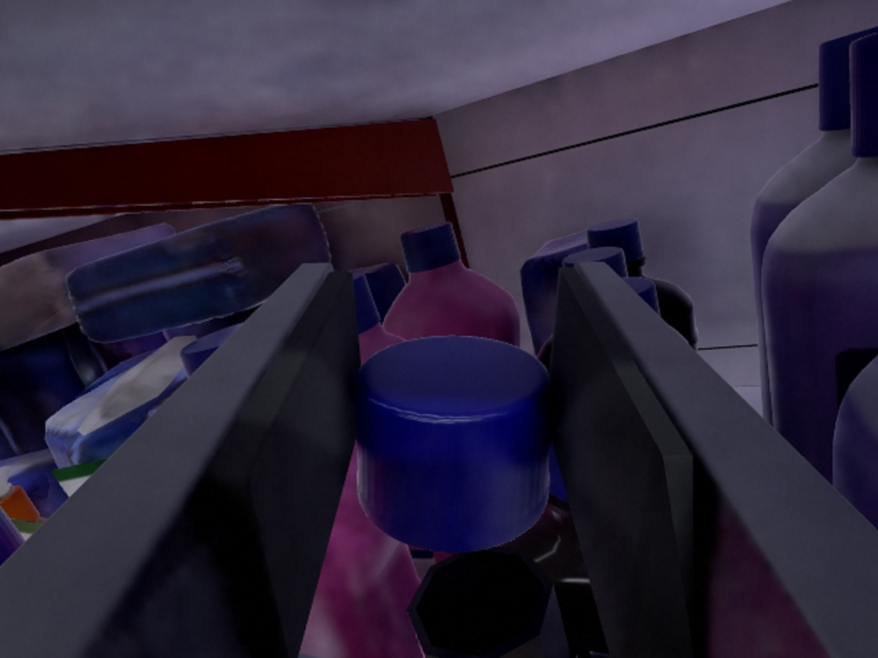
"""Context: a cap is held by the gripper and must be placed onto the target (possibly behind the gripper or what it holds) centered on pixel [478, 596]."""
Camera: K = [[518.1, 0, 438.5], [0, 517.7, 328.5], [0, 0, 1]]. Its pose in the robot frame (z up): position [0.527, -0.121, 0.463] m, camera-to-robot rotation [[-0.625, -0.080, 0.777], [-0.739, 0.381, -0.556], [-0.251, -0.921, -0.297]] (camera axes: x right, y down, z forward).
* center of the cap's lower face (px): [452, 482]
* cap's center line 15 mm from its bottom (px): [452, 394]
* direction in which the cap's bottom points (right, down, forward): [0.01, 0.93, 0.36]
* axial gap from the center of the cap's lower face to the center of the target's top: 18.3 mm
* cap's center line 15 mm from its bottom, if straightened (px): [427, 395]
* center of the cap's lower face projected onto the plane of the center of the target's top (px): [480, 576]
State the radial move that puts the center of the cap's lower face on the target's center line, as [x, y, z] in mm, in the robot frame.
[-2.7, 2.9, 0.0]
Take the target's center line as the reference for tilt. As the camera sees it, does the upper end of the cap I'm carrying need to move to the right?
No
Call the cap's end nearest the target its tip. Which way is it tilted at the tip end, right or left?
left
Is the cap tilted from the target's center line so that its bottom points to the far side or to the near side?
far side
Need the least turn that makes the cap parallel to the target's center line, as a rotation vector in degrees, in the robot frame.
[-9, 11, 0]
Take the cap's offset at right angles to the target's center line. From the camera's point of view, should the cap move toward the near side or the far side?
Toward the near side.
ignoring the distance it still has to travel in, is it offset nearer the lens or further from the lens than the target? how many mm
further from the lens, 3.8 mm
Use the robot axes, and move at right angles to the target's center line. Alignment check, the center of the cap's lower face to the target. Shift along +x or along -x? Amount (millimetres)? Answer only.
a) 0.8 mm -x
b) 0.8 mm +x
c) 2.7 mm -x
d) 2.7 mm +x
c
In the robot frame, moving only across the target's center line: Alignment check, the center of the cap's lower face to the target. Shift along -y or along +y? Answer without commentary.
+y
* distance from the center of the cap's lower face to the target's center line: 3.9 mm
